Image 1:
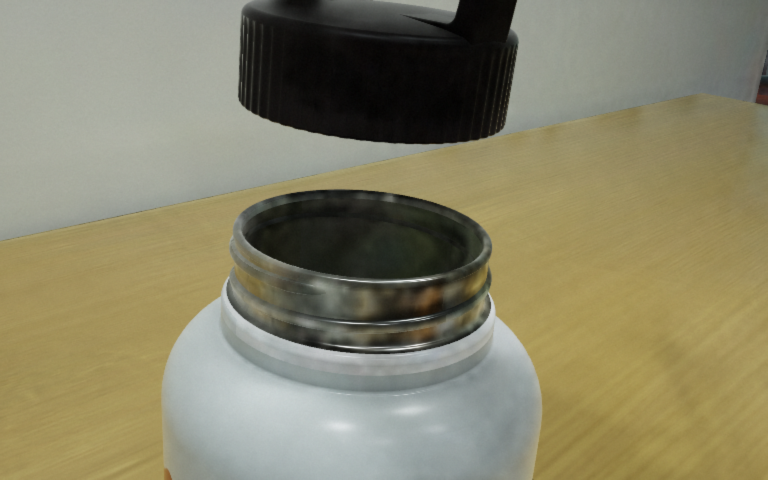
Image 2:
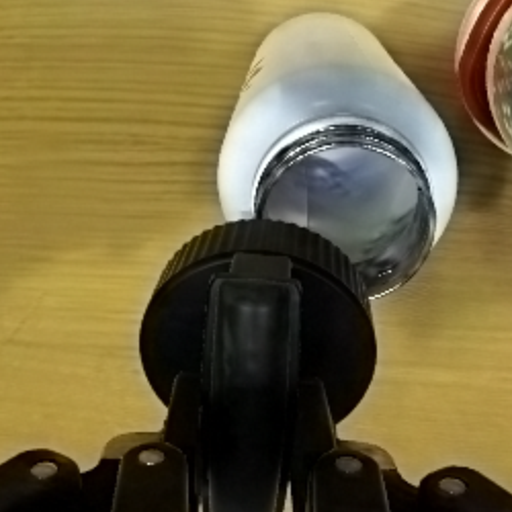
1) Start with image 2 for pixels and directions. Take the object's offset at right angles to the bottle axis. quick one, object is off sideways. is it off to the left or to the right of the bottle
to the left
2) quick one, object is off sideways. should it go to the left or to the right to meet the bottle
to the right
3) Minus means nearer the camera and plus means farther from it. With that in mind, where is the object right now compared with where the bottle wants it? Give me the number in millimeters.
+20.9 mm
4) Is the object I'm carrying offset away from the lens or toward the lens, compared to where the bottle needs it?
It's offset away from the lens.
